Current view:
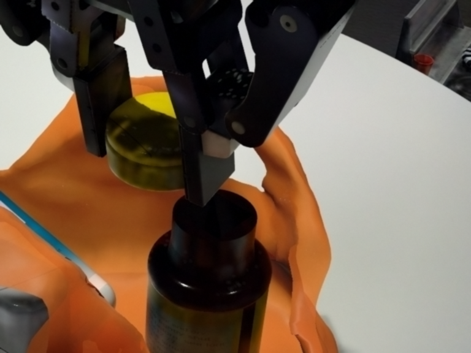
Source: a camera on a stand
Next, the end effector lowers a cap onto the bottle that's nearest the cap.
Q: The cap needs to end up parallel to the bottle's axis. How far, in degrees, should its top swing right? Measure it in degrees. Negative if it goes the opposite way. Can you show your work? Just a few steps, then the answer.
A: Lower end at (163, 155)
10 mm back along its center line: (163, 133)
If it were straight, that would be at (164, 132)
The difference has a component of 1.2 px left
At about 2.84 px/mm, that's 1.2 / 2.84 = 0.4 mm
Its top leans asin(0.4 / 10) = 2° that way, so its lower end points right
Final answer: 2
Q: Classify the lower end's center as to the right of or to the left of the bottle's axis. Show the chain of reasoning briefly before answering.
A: Lower end at (163, 155), bottle at (215, 214)
Gap along the axis ≈ 30.0 mm
Pushed straight on, it lands at (159, 220)
Its miss has a component of 54.8 px left
Scale that way ≈ 2.62 px/mm
Offset = 54.8 / 2.62 = 20.9 mm
Final answer: left
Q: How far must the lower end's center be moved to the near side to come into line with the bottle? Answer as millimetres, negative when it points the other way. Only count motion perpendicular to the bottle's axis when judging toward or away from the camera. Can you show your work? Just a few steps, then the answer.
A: Lower end at (163, 155), bottle at (215, 214)
Gap along the axis ≈ 30.0 mm
Pushed straight on, it lands at (159, 220)
Its miss has a component of 10.9 px to the near side
Scale that way ≈ 1.63 px/mm
Offset = 10.9 / 1.63 = 6.7 mm
Final answer: -6.7
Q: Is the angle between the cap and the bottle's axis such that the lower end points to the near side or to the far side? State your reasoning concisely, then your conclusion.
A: If it were straight, the cap would be seen about 55° from end-on
It's seen about 52° from end-on
Its top leans 55 - 52 = 3° to the near side, so its lower end points to the far side
Final answer: far side
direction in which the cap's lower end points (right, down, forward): [-0.05, 0.77, 0.63]
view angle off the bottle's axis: 52 deg
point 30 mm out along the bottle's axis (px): (221, 150)
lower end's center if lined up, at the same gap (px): (221, 150)
